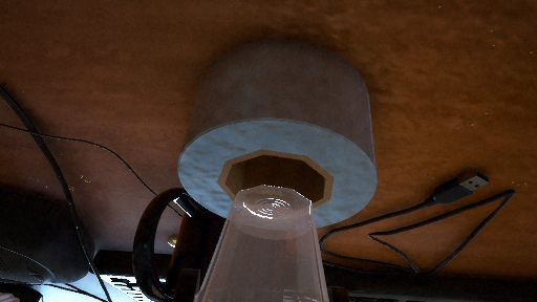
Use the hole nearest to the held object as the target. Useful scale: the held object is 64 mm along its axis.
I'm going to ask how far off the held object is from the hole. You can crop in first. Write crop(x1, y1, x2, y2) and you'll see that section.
crop(150, 22, 430, 302)
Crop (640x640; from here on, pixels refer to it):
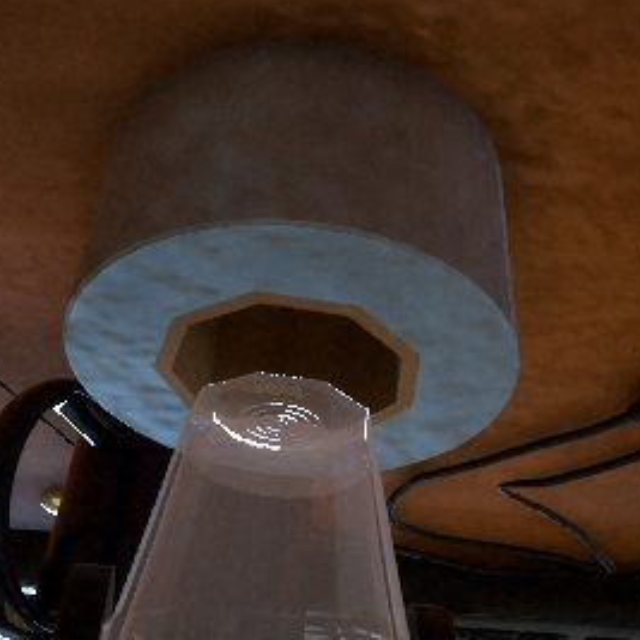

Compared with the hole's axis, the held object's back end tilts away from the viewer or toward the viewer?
away

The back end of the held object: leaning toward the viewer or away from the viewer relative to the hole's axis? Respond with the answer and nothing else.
away

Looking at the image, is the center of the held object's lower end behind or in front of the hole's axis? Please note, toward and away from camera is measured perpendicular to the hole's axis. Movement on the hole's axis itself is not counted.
in front

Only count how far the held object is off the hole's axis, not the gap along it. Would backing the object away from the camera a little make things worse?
No

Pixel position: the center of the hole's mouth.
(287, 374)

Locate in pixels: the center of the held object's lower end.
(280, 418)

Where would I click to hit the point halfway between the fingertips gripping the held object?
(254, 602)

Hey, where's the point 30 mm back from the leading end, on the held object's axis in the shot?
(265, 582)

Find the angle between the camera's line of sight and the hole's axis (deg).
57.2 deg

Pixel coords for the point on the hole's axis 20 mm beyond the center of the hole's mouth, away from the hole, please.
(278, 463)

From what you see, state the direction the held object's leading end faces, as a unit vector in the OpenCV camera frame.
[0.09, -0.81, 0.58]

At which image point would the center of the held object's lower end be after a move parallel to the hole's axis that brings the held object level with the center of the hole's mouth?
(287, 341)

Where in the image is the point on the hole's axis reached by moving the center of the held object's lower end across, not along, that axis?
(279, 449)
